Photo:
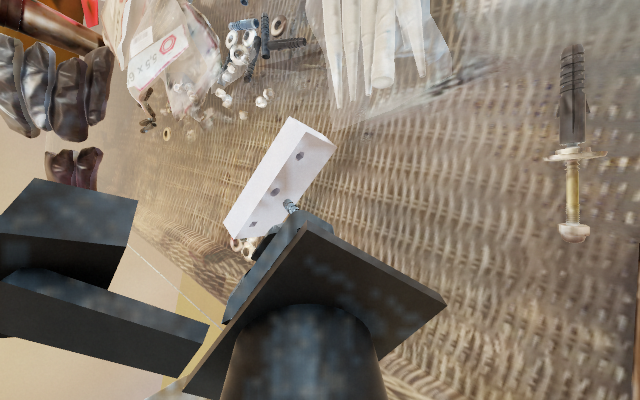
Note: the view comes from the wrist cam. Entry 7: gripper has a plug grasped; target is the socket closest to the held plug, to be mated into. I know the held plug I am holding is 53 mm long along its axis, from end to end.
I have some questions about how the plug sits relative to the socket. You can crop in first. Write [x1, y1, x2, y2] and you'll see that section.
[230, 120, 330, 220]
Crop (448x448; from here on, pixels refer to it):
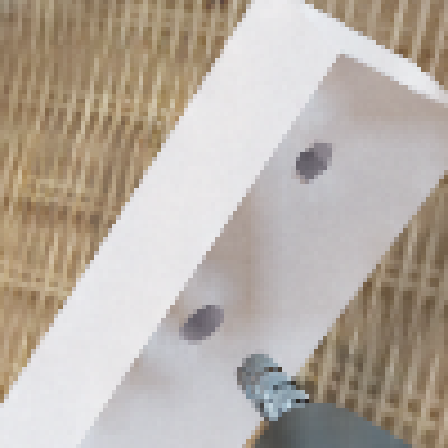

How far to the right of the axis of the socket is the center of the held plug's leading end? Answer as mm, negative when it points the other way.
2.0

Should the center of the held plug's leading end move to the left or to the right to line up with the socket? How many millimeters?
2.0 mm left

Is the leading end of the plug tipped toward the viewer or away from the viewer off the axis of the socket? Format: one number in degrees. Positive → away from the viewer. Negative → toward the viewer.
2.9
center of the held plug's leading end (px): (250, 365)
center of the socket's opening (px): (202, 324)
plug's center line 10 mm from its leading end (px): (278, 399)
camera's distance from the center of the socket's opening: 21.0 cm
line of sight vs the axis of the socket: 56.5°
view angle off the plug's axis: 56.9°
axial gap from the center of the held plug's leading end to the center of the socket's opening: 14.2 mm
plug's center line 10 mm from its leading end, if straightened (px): (279, 400)
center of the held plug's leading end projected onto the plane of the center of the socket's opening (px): (211, 318)
